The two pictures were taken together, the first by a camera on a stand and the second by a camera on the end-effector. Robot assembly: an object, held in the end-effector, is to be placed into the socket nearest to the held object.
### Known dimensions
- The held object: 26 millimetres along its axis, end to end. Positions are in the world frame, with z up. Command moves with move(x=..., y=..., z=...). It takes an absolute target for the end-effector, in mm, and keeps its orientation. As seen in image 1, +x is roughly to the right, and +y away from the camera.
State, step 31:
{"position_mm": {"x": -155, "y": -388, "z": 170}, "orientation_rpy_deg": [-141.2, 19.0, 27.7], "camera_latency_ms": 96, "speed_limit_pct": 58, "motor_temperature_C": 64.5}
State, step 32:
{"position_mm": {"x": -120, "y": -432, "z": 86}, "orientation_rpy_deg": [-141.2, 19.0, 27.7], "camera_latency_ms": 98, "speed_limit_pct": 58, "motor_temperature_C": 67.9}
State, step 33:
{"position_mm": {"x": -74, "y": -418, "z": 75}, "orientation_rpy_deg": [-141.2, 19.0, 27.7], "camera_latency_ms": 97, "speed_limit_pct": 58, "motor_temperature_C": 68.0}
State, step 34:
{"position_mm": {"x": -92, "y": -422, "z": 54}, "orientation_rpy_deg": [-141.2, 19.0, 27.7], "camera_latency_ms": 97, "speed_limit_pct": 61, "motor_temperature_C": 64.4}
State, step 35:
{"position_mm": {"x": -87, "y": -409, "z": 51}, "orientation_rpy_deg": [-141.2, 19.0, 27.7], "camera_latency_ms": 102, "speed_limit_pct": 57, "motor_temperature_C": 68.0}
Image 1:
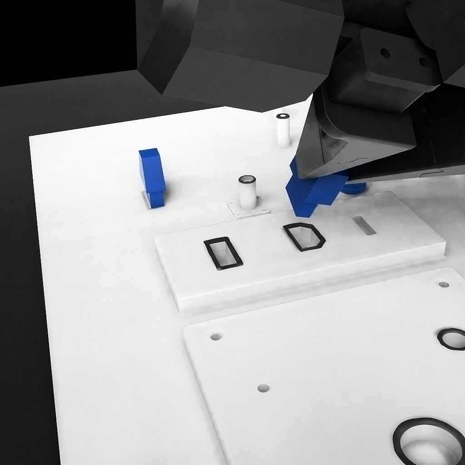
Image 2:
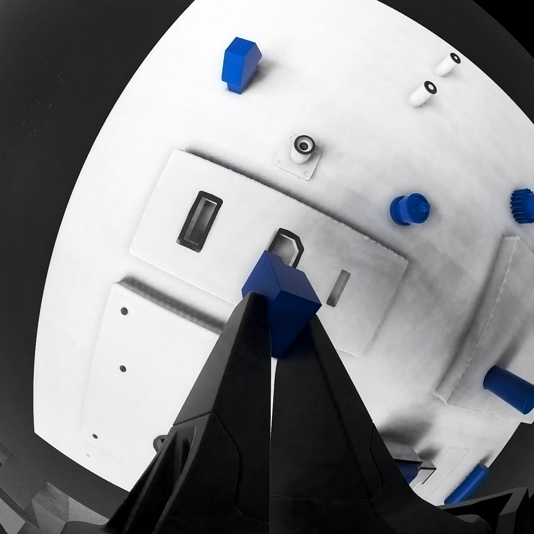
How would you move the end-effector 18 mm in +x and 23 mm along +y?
move(x=-69, y=-386, z=51)
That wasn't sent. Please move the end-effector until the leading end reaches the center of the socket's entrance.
move(x=-85, y=-400, z=30)
